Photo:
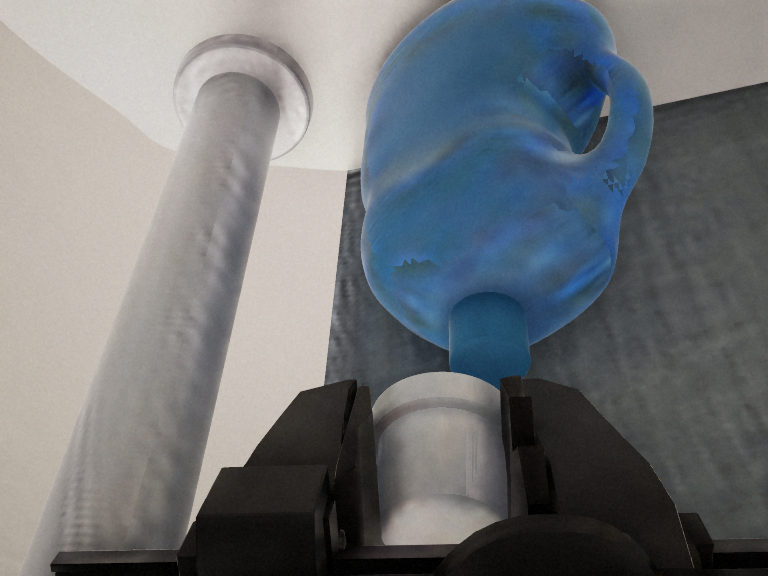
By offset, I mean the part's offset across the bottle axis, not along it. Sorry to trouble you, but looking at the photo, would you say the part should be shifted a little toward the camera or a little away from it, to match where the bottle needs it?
away
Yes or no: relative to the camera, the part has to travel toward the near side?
No
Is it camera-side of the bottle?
Yes.
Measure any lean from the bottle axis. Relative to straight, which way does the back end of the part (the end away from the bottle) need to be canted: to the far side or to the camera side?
Far side
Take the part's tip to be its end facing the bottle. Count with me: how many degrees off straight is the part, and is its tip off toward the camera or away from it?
4 degrees, away from the camera.
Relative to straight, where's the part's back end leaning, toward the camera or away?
It's leaning toward the camera.
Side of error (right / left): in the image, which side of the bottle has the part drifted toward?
Left
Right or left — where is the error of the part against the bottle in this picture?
Left
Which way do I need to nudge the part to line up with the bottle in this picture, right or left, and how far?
Right, 9 mm
